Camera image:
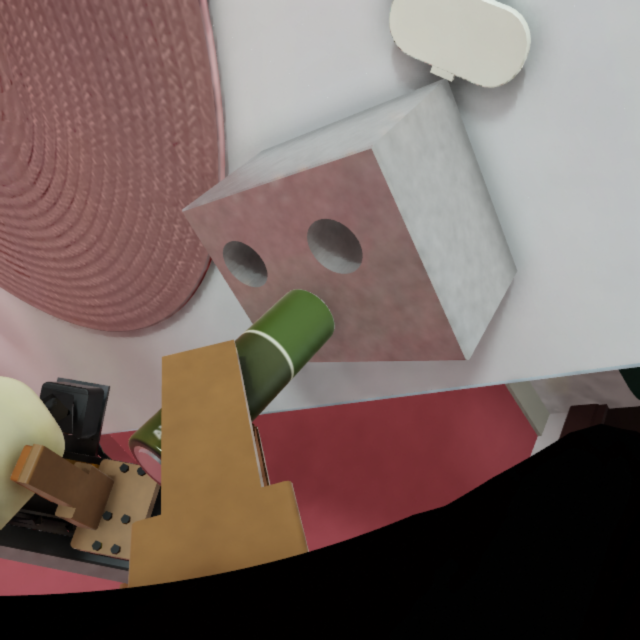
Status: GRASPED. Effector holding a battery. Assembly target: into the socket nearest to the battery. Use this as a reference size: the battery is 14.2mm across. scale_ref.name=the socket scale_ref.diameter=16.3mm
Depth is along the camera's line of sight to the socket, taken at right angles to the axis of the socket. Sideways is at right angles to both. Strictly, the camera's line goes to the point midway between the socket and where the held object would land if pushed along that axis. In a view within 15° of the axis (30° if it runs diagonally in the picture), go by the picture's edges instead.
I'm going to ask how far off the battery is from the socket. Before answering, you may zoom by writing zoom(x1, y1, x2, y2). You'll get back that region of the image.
zoom(190, 140, 440, 390)
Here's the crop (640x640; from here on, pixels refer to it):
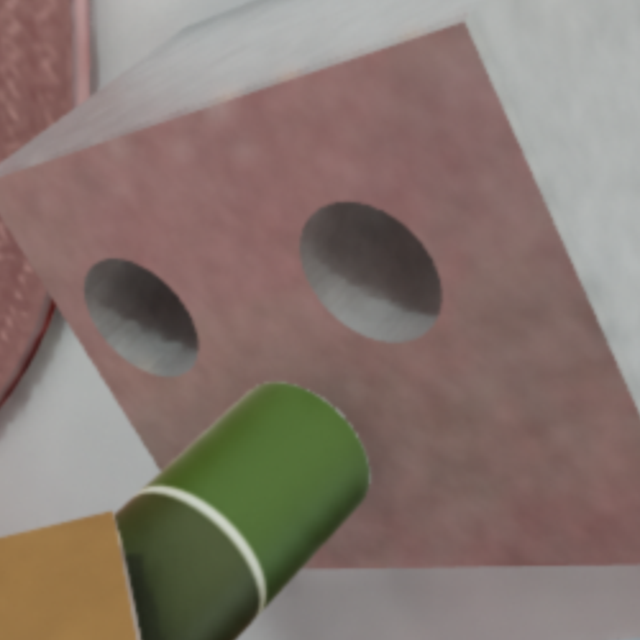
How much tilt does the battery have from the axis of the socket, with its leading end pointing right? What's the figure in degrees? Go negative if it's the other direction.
+3
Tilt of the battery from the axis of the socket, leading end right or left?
Right
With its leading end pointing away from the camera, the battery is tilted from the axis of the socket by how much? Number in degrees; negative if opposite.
0
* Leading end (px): (316, 436)
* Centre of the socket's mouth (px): (369, 274)
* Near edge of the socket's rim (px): (408, 228)
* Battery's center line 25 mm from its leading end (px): (140, 611)
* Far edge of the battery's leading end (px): (286, 467)
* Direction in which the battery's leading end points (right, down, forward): [0.55, -0.57, 0.61]
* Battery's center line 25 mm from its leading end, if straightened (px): (153, 623)
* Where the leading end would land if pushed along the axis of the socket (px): (425, 310)
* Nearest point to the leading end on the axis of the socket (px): (255, 395)
